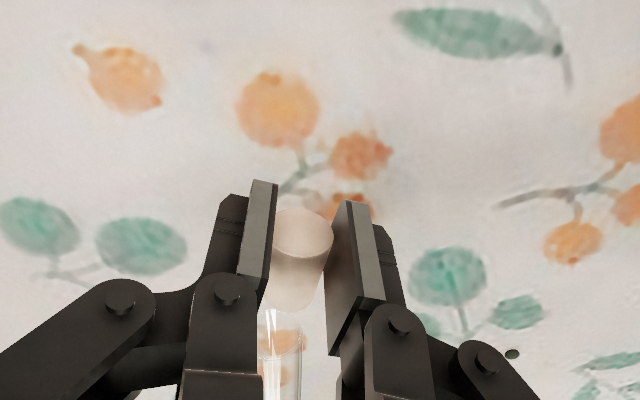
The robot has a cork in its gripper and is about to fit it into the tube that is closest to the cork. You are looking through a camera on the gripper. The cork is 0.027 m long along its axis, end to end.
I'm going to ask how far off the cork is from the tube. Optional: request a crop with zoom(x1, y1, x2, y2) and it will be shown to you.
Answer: zoom(190, 180, 380, 370)
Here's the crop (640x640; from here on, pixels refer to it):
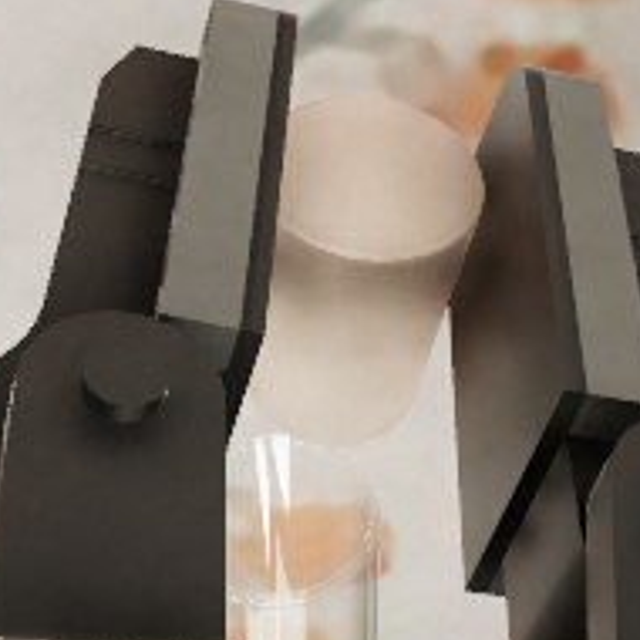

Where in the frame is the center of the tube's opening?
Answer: [275, 512]

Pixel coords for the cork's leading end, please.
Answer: [330, 378]

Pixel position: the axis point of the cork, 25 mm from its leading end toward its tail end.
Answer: [366, 189]

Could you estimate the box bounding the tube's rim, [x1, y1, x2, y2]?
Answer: [179, 440, 368, 590]

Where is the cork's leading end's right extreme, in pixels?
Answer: [416, 382]

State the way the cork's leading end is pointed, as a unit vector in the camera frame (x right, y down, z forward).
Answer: [-0.16, 0.74, 0.65]

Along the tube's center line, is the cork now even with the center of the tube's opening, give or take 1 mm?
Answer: no

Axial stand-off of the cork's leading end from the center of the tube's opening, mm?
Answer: 10 mm

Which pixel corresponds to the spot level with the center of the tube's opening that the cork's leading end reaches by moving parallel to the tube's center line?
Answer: [329, 449]

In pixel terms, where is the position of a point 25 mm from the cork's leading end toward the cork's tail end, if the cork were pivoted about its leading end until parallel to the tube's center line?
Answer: [332, 166]

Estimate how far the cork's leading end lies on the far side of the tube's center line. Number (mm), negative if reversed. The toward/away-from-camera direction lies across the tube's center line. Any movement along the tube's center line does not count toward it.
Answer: 7

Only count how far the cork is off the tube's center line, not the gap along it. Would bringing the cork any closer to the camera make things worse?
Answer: No

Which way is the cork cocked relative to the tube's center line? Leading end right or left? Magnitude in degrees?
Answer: left, 6°

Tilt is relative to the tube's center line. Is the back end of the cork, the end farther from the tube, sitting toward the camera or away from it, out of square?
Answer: Toward the camera

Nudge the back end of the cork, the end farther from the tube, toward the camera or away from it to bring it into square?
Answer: Away from it
